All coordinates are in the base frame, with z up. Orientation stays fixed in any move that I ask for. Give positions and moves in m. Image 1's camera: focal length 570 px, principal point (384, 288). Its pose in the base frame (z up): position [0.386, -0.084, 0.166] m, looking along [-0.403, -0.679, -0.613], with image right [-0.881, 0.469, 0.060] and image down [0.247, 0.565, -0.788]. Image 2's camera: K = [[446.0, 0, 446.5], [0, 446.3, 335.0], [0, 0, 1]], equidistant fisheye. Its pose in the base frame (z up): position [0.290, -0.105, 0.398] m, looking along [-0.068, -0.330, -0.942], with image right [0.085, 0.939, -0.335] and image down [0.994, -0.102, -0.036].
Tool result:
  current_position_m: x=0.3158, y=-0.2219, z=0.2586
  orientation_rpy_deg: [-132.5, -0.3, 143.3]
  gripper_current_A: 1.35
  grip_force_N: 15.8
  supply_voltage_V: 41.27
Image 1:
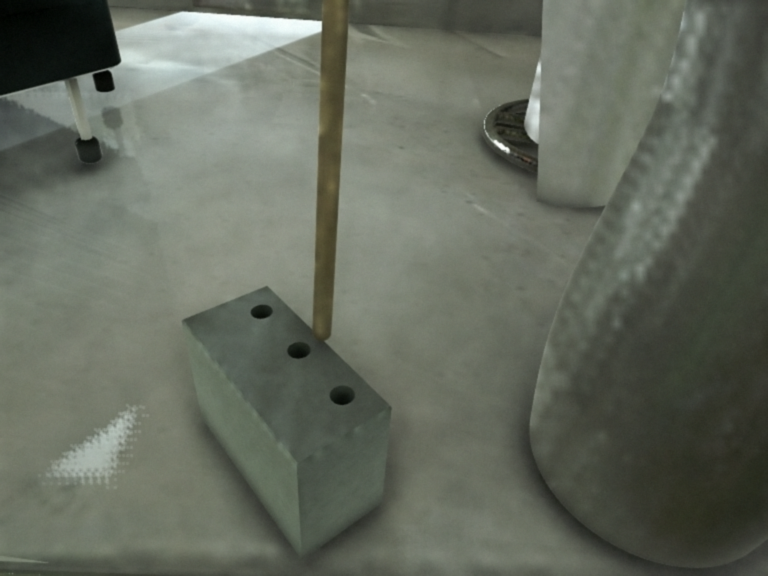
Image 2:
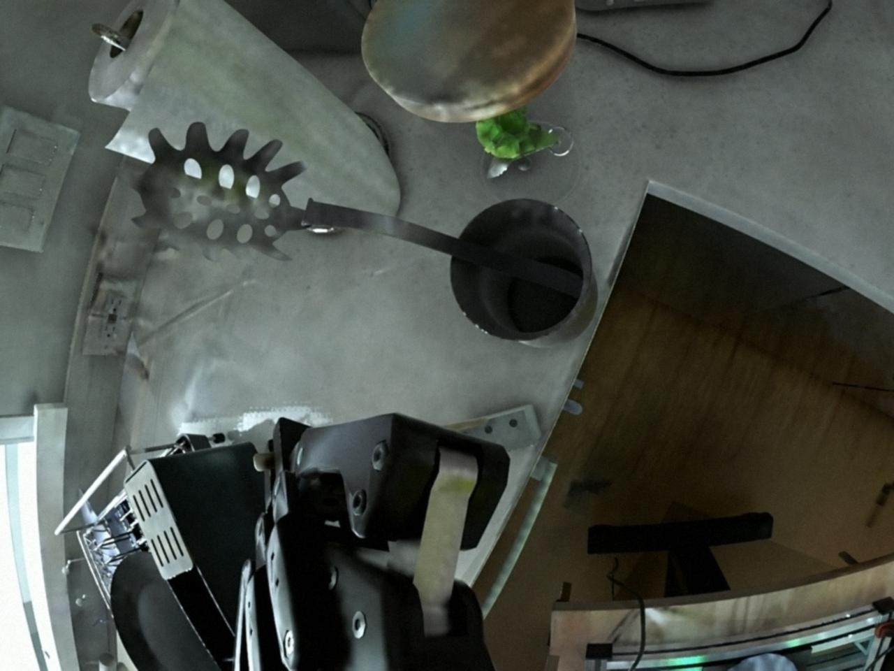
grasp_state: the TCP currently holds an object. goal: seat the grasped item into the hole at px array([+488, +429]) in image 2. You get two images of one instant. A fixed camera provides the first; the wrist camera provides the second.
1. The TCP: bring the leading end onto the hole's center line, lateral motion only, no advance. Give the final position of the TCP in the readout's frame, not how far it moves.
x=0.3239, y=-0.2200, z=0.2586
